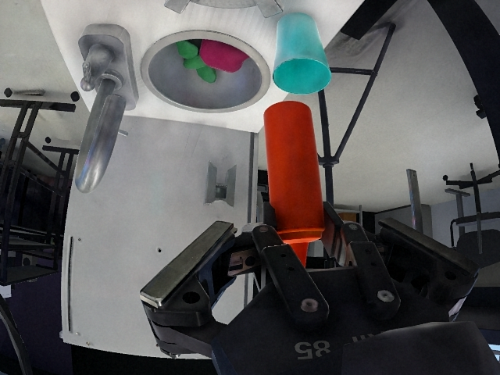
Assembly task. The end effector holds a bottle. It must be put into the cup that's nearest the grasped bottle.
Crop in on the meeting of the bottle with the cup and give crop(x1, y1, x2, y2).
crop(160, 0, 430, 270)
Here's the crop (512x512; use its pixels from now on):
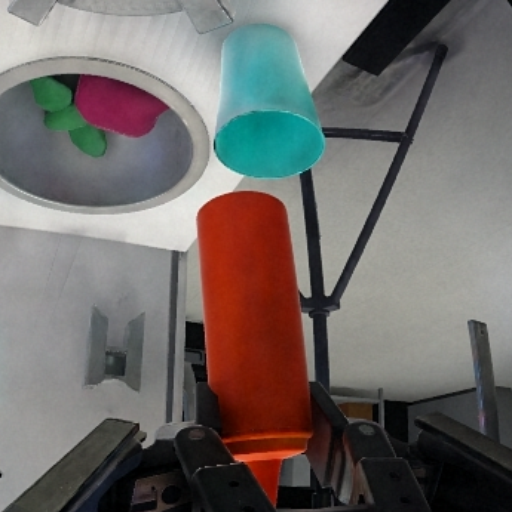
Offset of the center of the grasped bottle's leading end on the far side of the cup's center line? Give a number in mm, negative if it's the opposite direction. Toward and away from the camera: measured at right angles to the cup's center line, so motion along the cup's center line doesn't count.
-3
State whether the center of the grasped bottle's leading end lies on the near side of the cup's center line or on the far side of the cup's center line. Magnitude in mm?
near side, 3 mm
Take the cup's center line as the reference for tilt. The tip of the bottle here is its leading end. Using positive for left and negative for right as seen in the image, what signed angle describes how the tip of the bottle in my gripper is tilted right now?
4°
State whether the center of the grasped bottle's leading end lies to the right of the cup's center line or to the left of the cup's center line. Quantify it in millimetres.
left, 13 mm
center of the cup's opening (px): (269, 147)
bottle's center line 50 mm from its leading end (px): (254, 336)
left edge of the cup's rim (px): (216, 149)
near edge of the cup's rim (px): (268, 111)
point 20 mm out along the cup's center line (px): (272, 184)
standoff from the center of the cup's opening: 36 mm
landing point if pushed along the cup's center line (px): (238, 144)
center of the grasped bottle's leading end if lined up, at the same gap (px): (274, 217)
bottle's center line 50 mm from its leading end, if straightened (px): (243, 336)
